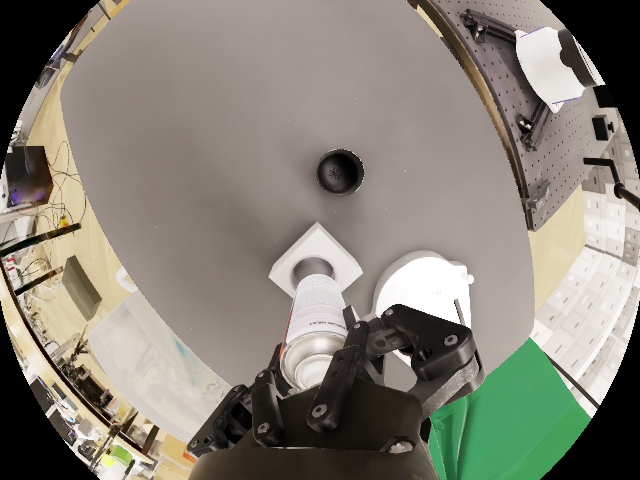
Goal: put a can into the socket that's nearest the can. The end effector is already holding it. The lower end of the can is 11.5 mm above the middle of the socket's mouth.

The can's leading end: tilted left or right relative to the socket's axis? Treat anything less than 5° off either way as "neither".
neither
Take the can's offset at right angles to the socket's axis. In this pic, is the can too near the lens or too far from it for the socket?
Too far
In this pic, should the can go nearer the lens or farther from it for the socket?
Nearer
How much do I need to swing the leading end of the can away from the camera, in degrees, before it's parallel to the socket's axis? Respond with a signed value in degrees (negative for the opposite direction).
-9.4
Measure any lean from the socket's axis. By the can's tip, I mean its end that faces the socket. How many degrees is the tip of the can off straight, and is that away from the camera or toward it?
9.4°, away from the camera
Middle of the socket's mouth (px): x=313, y=277
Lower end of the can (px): x=317, y=294
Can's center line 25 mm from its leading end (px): x=318, y=301
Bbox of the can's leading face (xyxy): [296, 273, 339, 314]
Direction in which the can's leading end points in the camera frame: [-0.02, -0.09, 1.00]
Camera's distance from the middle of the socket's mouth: 27.2 cm
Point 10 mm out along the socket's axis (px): x=313, y=281
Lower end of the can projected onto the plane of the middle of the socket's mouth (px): x=317, y=290
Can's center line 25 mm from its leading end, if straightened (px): x=318, y=305
